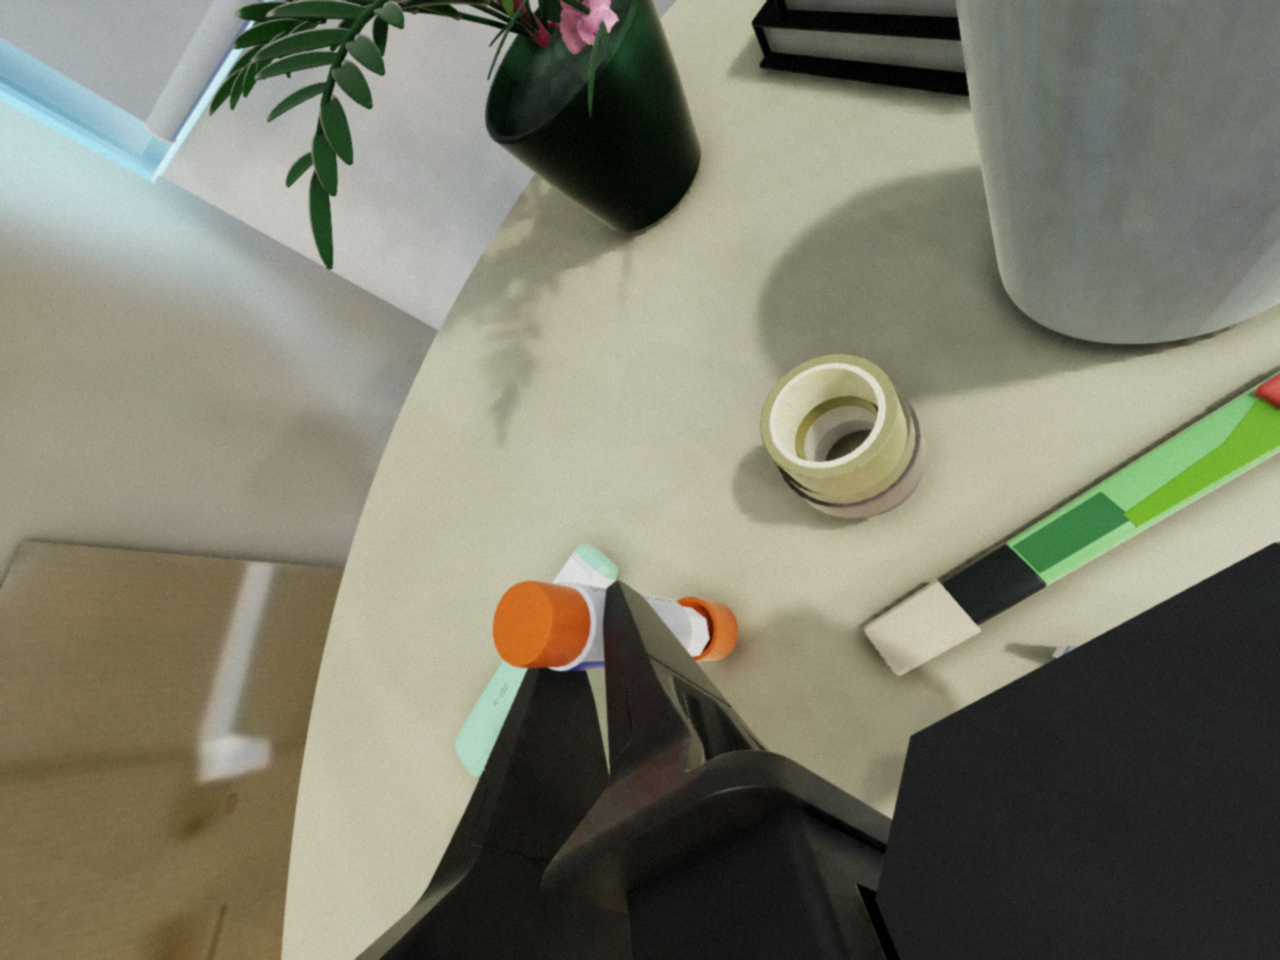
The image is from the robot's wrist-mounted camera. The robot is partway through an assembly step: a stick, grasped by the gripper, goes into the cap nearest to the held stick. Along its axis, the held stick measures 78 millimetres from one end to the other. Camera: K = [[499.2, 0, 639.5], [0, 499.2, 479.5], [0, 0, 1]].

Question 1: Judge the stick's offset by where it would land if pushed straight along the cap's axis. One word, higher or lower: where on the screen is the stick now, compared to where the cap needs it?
lower

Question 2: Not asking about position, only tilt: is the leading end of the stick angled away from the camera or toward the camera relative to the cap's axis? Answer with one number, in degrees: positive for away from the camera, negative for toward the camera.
1
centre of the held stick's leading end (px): [687, 632]
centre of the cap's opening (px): [689, 628]
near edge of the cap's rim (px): [713, 629]
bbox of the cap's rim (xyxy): [666, 601, 713, 656]
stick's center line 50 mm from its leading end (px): [598, 627]
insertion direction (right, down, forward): [0.55, 0.27, 0.79]
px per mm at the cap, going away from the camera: 2.6
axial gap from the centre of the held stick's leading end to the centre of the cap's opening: 3 mm
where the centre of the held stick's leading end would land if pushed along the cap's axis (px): [690, 633]
